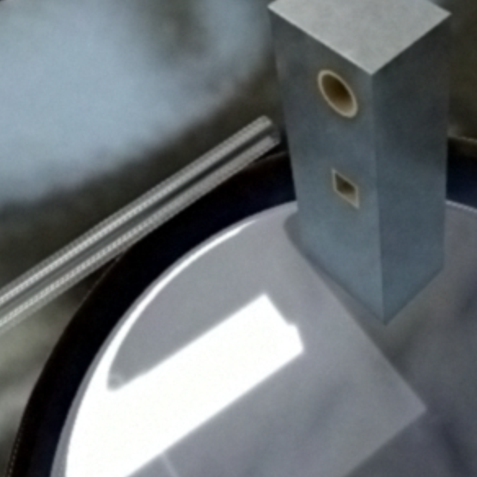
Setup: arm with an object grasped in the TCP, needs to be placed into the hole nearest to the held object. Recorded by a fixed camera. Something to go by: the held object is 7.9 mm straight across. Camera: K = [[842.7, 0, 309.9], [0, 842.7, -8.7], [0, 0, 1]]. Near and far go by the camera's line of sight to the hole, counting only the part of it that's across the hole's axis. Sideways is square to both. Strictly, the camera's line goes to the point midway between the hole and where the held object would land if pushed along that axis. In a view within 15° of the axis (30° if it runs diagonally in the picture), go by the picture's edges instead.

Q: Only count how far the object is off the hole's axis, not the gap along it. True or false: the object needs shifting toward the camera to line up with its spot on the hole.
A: True
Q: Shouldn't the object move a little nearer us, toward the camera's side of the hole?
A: Yes
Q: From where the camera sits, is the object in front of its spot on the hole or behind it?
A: behind
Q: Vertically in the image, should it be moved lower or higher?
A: Lower
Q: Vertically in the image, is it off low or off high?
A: High
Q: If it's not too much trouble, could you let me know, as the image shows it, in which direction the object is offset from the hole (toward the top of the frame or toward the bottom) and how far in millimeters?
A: Toward the top of the frame, 2.9 mm
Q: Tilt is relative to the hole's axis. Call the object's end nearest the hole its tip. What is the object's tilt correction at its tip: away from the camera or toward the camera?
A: The tip needs 3° toward the camera.
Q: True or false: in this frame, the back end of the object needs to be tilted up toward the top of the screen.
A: False
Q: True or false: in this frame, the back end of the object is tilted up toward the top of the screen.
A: True
